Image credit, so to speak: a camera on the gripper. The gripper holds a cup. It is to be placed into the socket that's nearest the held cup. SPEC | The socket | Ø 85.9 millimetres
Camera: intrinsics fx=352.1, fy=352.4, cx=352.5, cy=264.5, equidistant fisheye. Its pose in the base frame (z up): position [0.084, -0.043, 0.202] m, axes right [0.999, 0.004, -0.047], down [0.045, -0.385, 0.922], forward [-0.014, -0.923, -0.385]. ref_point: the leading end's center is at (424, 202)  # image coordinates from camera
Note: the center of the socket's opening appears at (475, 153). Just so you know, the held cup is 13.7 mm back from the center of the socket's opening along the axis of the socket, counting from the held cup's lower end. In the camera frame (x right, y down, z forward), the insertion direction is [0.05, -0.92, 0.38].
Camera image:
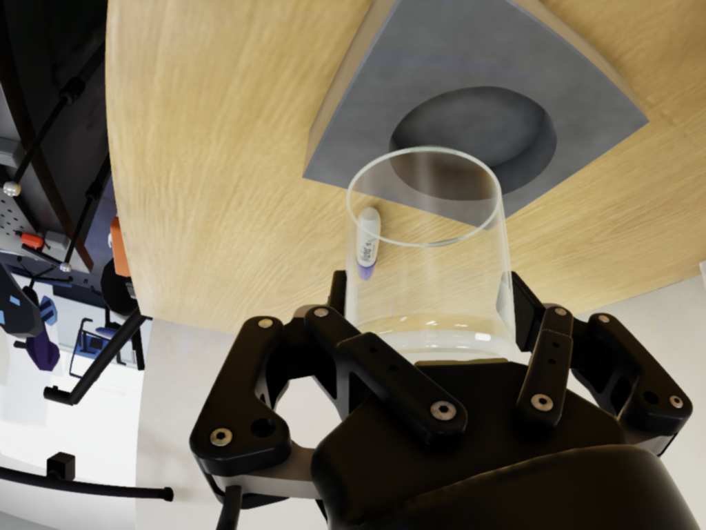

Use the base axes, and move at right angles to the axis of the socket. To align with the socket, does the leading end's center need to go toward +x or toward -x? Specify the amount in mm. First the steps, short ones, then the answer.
Move to the right ≈ 29.0 mm, along [0.95, 0.30, 0.00]
Move away from the viewer ≈ -18.9 mm, along [0.30, -0.95, 0.00]
x: 29.0 × 0.95 + -18.9 × 0.3 = 21.9 mm
Answer: +x, 21.9 mm

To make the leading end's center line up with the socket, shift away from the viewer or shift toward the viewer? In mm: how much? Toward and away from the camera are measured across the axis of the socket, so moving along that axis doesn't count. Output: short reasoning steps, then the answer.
Leading end at (424, 202), socket at (475, 153)
Gap along the axis ≈ 13.7 mm
Pushed straight in, it lands at (423, 181)
Its miss has a component of 22.2 px away from the viewer
Scale that way ≈ 1.18 px/mm
Offset = 22.2 / 1.18 = 18.8 mm
Answer: toward, 18.8 mm

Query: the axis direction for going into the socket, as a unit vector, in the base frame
[0.00, 0.00, -1.00]

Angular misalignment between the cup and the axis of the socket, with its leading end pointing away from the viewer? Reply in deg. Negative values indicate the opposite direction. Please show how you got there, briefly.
If it were straight, the cup would be seen about 57° from end-on
It's seen about 51° from end-on
Its rear end leans 57 - 51 = 6° toward the viewer, so its leading end points away from the viewer
Answer: 6

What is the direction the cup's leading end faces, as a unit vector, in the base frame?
[0.02, -0.10, -0.99]

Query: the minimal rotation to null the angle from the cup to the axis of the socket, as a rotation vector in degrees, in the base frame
[6, 1, 0]

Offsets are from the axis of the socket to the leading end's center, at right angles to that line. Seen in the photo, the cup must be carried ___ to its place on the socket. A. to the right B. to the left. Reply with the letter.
A

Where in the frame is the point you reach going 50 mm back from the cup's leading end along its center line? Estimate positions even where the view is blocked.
(429, 289)

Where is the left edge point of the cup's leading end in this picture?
(349, 211)

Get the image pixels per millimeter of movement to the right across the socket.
2.0
